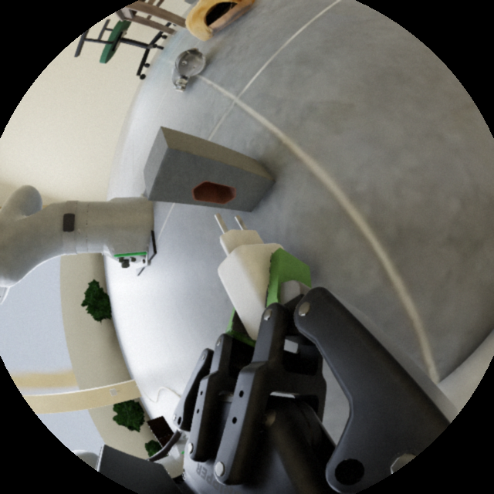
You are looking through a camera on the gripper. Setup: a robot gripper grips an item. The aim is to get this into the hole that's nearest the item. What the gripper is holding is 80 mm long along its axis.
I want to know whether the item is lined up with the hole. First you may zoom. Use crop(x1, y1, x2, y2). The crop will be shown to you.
crop(130, 140, 300, 310)
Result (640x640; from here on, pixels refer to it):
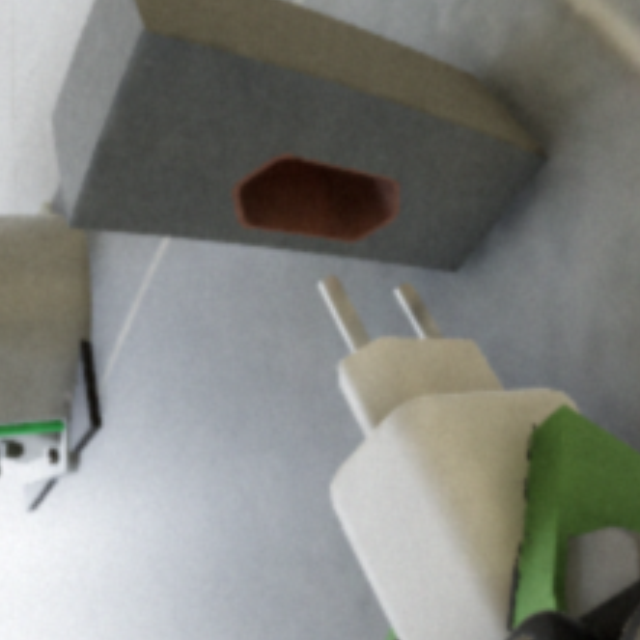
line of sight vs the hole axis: 46.7°
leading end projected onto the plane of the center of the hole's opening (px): (343, 244)
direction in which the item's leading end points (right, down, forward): [-0.46, -0.81, 0.37]
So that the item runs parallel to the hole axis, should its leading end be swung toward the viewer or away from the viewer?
away
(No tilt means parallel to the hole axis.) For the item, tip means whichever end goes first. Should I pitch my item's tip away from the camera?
Yes.
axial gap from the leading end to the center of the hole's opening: 11.5 mm
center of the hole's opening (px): (321, 202)
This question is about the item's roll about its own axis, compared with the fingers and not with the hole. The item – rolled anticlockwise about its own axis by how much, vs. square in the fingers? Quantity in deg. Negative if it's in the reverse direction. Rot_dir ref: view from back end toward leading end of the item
-0.3
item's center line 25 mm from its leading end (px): (429, 395)
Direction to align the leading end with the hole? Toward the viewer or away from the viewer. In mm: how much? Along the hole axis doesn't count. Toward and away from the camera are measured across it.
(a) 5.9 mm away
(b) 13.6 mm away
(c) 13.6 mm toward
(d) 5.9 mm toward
c
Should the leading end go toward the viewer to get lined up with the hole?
yes
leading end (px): (367, 286)
